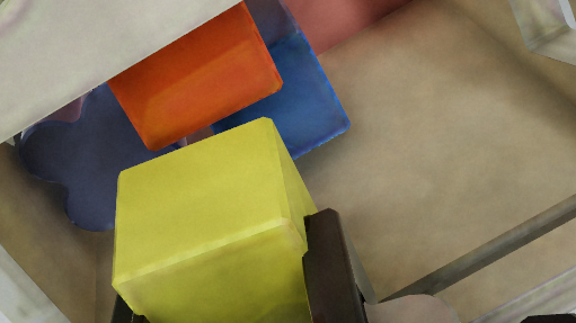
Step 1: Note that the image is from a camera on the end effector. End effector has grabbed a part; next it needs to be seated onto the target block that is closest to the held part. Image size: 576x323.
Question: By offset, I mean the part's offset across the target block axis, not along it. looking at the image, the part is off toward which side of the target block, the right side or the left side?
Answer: the left side

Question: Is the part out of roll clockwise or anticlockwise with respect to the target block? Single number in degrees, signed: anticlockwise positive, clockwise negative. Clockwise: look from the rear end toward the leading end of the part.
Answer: -4

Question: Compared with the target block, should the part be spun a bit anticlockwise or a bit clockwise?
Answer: anticlockwise

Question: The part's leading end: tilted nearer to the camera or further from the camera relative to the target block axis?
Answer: Nearer

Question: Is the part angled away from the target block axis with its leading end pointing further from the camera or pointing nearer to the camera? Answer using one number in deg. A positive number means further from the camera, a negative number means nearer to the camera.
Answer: -9

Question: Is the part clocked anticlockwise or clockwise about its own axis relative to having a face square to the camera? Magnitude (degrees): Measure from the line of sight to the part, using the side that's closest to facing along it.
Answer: 19° anticlockwise

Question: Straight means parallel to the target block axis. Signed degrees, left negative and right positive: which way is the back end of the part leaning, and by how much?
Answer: -6°

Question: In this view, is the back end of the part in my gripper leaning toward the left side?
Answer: Yes

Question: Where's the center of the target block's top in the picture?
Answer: (273, 111)

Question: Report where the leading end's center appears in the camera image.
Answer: (224, 198)

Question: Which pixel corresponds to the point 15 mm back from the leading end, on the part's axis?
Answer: (230, 253)

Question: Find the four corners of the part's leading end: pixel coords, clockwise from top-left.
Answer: (115, 171), (269, 111), (324, 222), (185, 273)

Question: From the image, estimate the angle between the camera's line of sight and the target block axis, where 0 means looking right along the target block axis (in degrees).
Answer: 27

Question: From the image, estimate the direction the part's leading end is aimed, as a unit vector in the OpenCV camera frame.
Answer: [-0.11, -0.62, 0.77]

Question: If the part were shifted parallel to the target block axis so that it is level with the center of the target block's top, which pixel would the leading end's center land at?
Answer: (205, 117)

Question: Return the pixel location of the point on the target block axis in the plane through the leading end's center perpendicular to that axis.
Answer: (306, 189)
